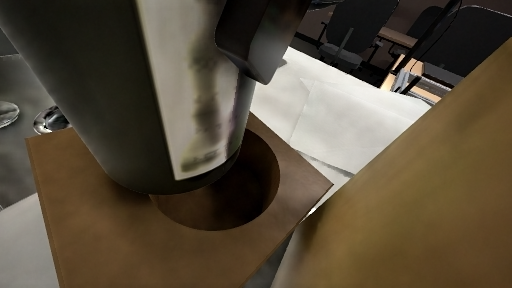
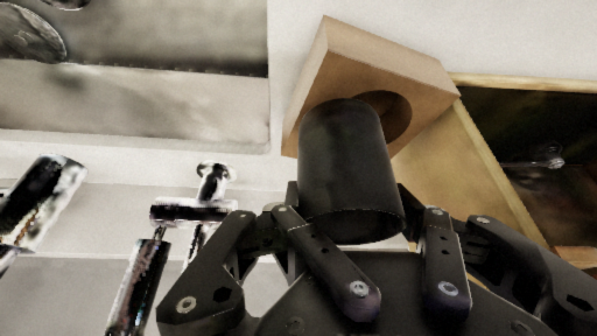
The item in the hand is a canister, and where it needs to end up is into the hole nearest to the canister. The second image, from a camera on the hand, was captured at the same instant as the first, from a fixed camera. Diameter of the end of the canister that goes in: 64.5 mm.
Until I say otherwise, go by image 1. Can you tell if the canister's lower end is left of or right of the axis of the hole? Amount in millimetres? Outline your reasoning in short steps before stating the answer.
Leading end at (178, 140), hole at (219, 163)
Gap along the axis ≈ 1.9 mm
Pushed straight in, it lands at (179, 142)
Its miss has a component of 40.1 px left
Scale that way ≈ 2.03 px/mm
Offset = 40.1 / 2.03 = 19.8 mm
Answer: Left, 19.8 mm

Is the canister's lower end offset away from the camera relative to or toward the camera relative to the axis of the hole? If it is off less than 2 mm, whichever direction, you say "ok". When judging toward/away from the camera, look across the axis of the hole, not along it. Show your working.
Image 1: leading end at (178, 140), hole at (219, 163)
Image 2: leading end at (337, 128), hole at (368, 125)
Let g be the gap along the axis, d the offset away from image 1's camera, and s the offset to the right in image 1
s ≈ -19.8 mm
In image 1 it looks 9.2 mm out along the axis: 0.6 g + 0.79 d + 0.14 s = 9.2
In image 2 it looks -3.4 mm out along the axis: 0.73 g - 0.65 d - 0.21 s = -3.4
Solving: g = 1.9 mm, d = 13.7 mm
Answer: Away
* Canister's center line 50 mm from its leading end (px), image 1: (164, 33)
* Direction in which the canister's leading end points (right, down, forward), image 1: [-0.22, 0.67, 0.71]
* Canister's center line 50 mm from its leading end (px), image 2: (344, 182)
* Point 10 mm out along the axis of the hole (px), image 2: (370, 134)
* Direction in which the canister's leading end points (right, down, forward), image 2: [0.01, -0.83, 0.56]
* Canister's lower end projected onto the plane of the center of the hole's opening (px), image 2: (337, 127)

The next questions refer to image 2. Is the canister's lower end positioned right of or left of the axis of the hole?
Left

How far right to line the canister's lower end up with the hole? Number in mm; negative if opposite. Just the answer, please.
23.6
